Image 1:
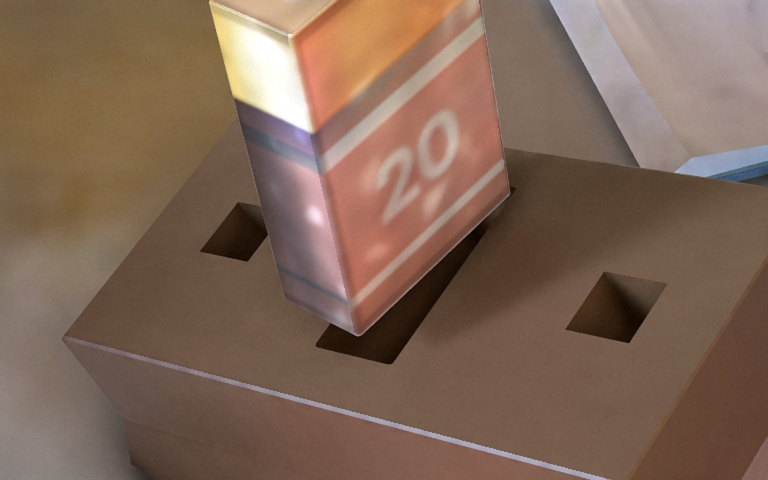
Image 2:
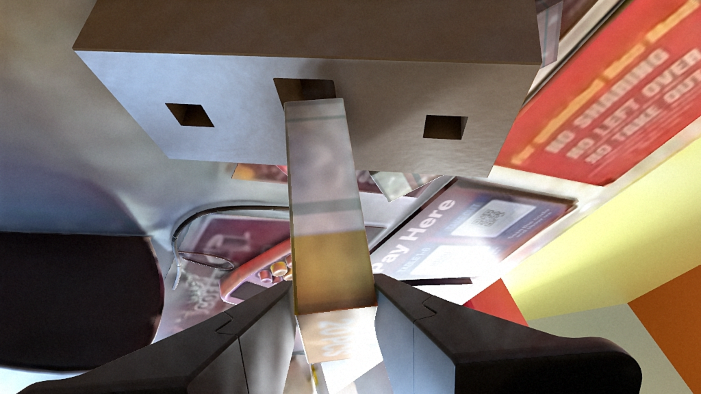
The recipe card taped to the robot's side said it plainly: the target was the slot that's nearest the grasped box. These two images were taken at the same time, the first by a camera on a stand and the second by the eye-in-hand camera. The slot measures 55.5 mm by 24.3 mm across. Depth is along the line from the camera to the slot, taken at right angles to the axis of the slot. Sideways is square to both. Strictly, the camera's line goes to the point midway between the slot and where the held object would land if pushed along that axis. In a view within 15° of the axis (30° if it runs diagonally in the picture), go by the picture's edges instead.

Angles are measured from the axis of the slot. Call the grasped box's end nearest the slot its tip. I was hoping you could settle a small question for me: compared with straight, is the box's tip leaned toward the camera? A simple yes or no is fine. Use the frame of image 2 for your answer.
No

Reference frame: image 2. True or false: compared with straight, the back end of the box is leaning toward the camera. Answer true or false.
true

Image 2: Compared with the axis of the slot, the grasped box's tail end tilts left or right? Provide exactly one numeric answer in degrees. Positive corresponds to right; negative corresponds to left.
11

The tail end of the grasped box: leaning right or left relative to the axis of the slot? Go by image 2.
right

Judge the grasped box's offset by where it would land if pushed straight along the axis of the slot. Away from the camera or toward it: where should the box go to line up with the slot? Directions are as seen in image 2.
Toward it

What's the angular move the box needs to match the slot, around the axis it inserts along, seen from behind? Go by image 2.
5 degrees counterclockwise

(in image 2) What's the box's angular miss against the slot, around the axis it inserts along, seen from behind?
5 degrees clockwise

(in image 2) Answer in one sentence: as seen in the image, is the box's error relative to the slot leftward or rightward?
Its error is rightward.

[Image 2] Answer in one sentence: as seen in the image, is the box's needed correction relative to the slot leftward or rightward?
Its needed correction is leftward.

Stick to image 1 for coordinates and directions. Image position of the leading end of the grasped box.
(398, 245)

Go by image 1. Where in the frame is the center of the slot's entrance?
(416, 266)

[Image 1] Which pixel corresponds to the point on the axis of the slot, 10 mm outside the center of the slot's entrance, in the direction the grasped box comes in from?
(398, 237)

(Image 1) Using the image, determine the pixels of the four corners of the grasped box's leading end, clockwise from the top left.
(282, 298), (435, 158), (512, 193), (359, 338)

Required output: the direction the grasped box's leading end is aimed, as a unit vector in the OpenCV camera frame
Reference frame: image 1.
[0.15, 0.72, 0.68]

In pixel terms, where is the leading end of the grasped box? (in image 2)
(317, 146)

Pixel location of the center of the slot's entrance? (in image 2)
(313, 121)

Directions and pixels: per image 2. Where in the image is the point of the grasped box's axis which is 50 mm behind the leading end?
(327, 245)

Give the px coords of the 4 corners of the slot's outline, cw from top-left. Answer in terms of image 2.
(272, 77), (333, 79), (345, 155), (297, 152)

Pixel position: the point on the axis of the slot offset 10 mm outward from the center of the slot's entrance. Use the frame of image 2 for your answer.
(310, 140)

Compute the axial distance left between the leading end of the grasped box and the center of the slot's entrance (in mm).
11.2 mm

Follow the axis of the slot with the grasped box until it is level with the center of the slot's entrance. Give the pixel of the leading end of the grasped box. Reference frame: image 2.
(320, 125)

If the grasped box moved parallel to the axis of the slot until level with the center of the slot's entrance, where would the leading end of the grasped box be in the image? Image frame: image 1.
(418, 277)
